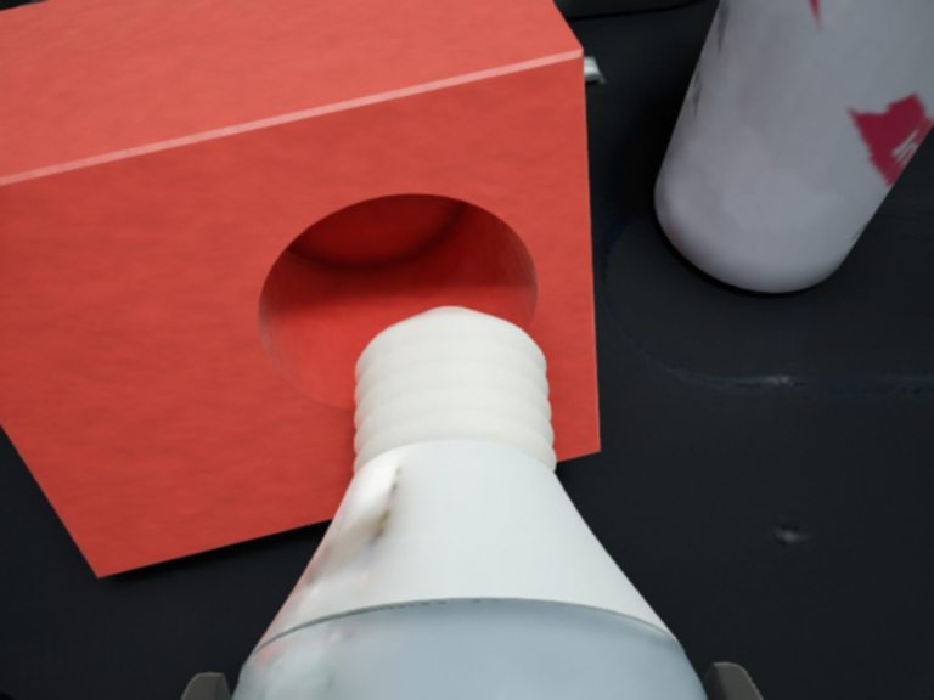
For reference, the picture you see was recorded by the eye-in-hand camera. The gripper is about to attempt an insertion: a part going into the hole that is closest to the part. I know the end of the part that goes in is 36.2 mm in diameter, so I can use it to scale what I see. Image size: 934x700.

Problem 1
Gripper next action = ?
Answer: Swing the part's tail end 12° right and 11° closer to the camera, pivoting on its leading end. Move the part 5.9 mm left. Then guide it straight in.

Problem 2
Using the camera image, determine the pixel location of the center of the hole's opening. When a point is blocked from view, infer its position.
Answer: (400, 313)

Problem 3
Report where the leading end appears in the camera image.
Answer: (448, 327)

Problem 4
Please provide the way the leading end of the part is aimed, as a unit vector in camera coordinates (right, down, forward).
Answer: [-0.05, -0.83, 0.56]

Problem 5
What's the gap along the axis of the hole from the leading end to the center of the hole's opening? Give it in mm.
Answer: 4.4 mm

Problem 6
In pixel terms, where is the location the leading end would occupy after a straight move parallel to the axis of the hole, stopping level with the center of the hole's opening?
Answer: (442, 307)

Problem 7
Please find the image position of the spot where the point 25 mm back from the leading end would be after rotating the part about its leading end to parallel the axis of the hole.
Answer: (491, 459)

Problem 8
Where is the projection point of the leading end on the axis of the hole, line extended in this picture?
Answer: (406, 333)
